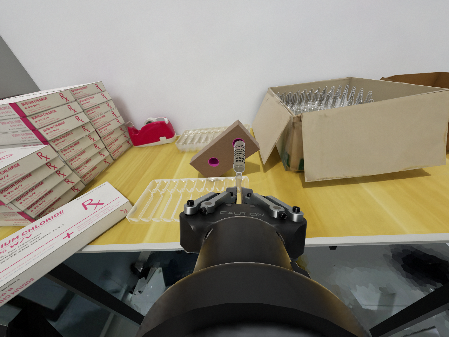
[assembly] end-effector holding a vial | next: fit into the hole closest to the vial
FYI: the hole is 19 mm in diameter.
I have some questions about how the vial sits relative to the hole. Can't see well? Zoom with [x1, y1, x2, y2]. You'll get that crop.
[200, 100, 300, 200]
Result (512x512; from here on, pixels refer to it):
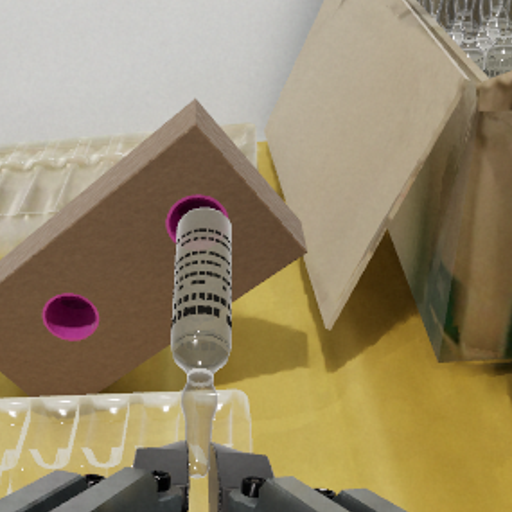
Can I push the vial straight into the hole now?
No. Tilt the vial's rear end 17 degrees closer to the camera, pivoting on its leading end. Shift the vial 2.4 mm left and 1.8 mm farther from the camera. Then guide it straight in.
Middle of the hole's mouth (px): (197, 223)
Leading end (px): (204, 225)
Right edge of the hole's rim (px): (225, 222)
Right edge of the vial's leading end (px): (231, 225)
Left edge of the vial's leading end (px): (177, 225)
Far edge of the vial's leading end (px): (204, 244)
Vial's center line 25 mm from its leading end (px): (202, 282)
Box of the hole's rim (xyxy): [169, 197, 225, 248]
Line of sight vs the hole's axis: 28 degrees
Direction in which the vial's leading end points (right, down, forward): [0.08, -0.80, 0.60]
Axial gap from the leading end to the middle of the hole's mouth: 4.9 mm
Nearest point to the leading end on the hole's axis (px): (197, 230)
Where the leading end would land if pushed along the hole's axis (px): (204, 218)
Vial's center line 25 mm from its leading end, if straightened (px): (204, 264)
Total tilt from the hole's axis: 17 degrees
